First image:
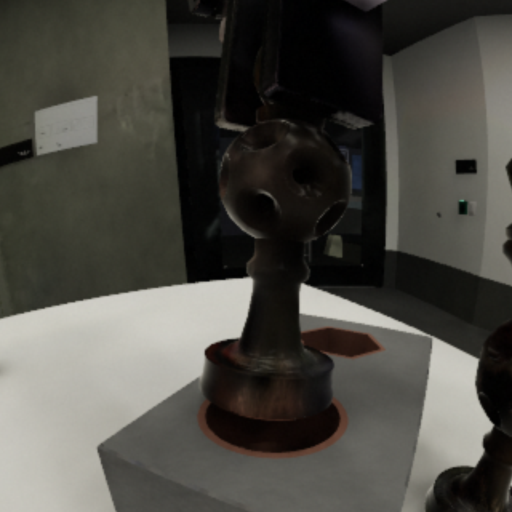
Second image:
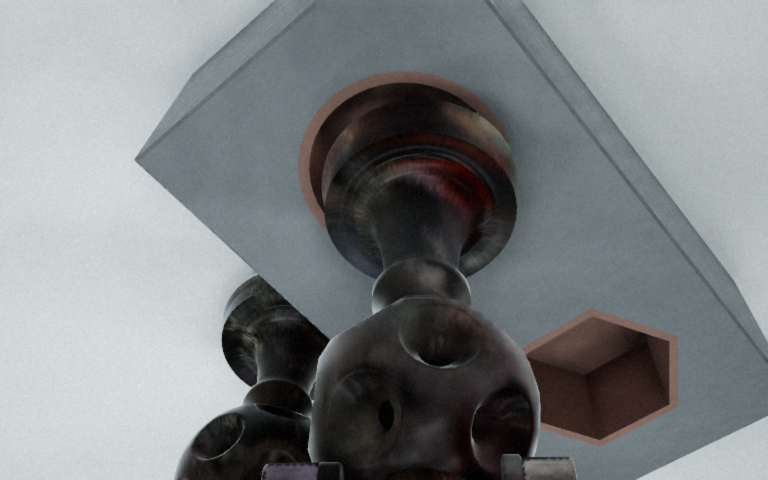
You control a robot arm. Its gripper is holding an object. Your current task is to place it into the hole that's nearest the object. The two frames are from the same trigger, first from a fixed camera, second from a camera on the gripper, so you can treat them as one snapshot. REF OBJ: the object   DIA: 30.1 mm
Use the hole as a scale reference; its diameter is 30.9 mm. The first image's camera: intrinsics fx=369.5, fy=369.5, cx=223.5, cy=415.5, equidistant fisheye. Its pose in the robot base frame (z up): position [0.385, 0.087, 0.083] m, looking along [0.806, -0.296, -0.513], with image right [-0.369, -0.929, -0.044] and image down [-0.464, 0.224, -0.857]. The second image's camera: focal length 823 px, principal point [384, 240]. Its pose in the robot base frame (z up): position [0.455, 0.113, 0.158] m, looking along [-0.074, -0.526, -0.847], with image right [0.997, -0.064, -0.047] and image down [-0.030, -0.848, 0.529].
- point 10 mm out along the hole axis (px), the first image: [273, 372]
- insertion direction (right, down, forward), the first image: [0.04, 0.86, 0.51]
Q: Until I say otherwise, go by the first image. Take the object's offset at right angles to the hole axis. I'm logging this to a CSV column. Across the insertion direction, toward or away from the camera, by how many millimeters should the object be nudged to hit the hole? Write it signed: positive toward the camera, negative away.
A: 2
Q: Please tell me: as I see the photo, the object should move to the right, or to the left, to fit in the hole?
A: To the right
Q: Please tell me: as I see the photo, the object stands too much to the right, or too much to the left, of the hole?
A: Too much to the left
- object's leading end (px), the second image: [419, 182]
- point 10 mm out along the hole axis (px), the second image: [402, 203]
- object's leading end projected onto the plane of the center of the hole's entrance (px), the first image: [265, 408]
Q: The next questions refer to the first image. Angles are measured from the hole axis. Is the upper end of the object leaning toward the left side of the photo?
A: No
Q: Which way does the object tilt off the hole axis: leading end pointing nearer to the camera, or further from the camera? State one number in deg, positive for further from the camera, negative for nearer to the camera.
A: -4.1
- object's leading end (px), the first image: [265, 391]
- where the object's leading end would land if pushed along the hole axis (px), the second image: [419, 169]
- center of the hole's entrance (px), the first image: [272, 412]
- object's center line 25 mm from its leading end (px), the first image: [276, 281]
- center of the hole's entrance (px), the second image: [404, 173]
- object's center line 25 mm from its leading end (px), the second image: [422, 287]
